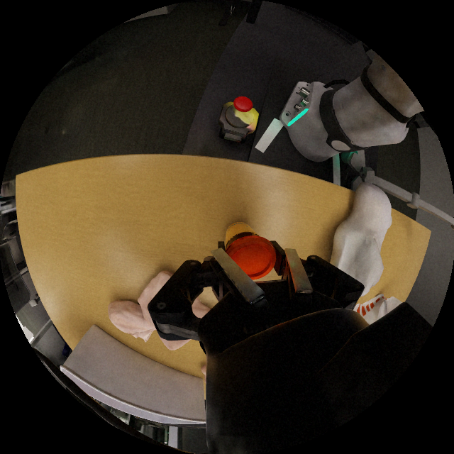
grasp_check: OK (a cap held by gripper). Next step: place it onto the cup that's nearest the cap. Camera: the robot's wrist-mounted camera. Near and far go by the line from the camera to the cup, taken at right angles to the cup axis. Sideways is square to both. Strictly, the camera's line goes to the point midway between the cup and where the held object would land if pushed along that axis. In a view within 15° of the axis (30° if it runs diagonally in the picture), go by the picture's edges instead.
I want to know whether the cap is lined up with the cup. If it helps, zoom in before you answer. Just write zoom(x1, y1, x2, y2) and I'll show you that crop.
zoom(200, 210, 300, 310)
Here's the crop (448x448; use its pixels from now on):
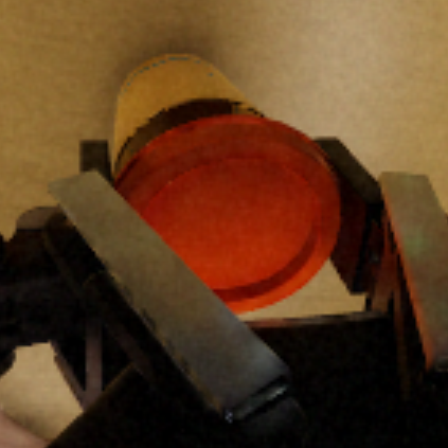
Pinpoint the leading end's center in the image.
(224, 215)
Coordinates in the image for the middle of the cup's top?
(205, 183)
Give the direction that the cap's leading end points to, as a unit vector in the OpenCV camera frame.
[-0.08, -0.45, 0.89]
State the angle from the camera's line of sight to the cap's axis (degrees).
40°
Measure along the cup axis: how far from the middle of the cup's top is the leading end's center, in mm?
19.2 mm
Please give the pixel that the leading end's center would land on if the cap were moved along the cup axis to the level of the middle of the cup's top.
(205, 182)
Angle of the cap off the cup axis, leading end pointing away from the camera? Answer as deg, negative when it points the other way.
-11
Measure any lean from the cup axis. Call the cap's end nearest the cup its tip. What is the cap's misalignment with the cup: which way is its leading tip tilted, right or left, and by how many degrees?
Right, 7 degrees
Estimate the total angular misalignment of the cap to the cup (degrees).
13°
